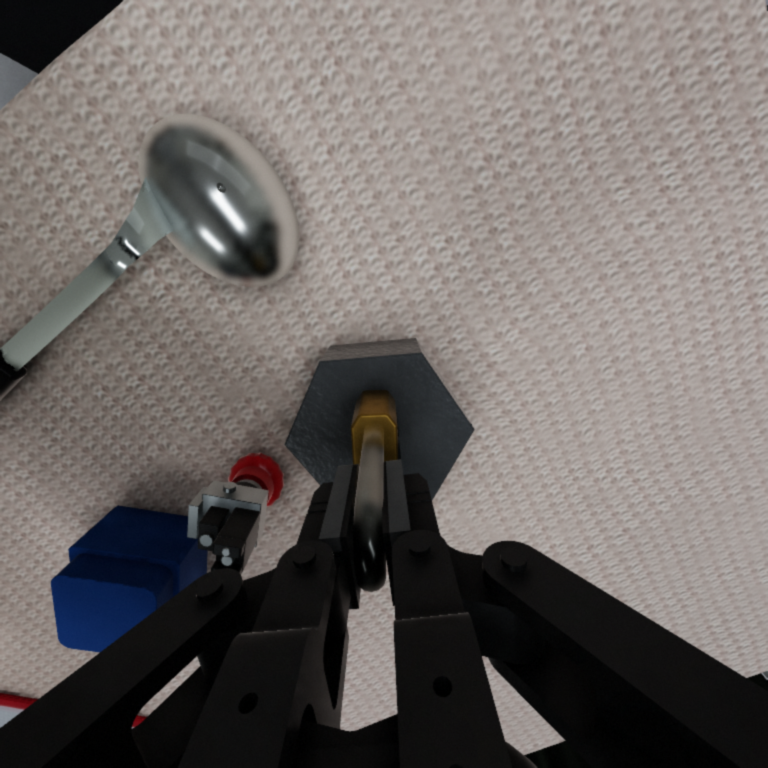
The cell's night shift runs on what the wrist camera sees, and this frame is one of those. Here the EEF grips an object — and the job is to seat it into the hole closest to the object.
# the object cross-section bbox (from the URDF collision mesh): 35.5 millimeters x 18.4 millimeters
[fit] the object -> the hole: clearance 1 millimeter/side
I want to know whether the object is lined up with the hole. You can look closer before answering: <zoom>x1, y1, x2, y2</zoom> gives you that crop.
<zoom>140, 280, 510, 650</zoom>
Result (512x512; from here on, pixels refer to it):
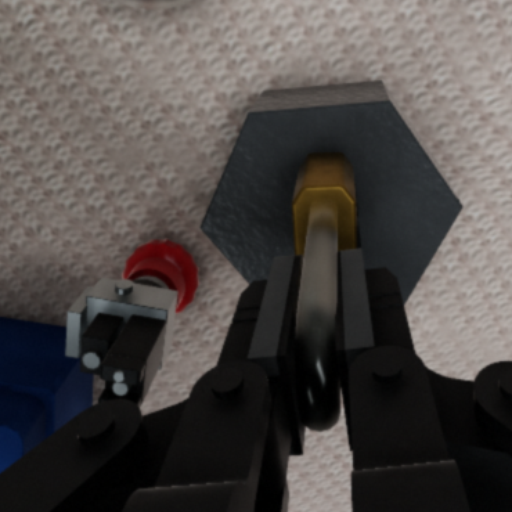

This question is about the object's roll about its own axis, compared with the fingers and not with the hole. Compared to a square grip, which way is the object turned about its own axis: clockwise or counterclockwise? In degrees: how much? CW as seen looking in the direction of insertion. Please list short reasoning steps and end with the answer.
Across its leading end, its midline runs from [301, 200] to [353, 199]
Square in the fingers, that would run from [301, 202] to [353, 196]
So it's rolled about 5° clockwise
=> Clockwise, 5 deg

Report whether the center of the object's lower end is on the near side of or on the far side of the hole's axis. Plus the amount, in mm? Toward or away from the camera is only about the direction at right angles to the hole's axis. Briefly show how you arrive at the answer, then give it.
Leading end at [327, 199], hole at [330, 218]
Gap along the axis ≈ 2.4 mm
Pushed straight in, it lands at [327, 196]
Its miss has a component of 21.3 px to the near side
Scale that way ≈ 2.55 px/mm
Offset = 21.3 / 2.55 = 8.4 mm
=> Near side, 8.4 mm

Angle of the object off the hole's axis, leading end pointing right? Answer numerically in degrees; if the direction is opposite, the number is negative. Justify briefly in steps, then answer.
Leading end at [327, 199]
50 mm back along its center line: [323, 278]
If it were straight, that would be at [323, 282]
The difference has a component of 0.4 px right
At about 3.93 px/mm, that's 0.4 / 3.93 = 0.1 mm
Its tail end leans asin(0.1 / 50) = 0° that way
=> 0

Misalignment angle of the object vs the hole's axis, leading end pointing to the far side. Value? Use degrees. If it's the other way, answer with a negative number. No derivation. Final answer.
1

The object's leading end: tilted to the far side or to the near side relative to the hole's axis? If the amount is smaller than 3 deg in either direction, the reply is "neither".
neither

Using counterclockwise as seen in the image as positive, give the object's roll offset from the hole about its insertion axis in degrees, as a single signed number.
-3

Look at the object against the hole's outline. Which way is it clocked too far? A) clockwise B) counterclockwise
A
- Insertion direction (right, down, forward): [0.00, -0.31, 0.95]
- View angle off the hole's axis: 27 deg
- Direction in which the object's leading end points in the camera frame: [0.00, -0.29, 0.96]
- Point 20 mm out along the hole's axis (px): [329, 246]
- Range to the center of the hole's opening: 18.1 cm
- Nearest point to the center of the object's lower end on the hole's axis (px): [330, 221]
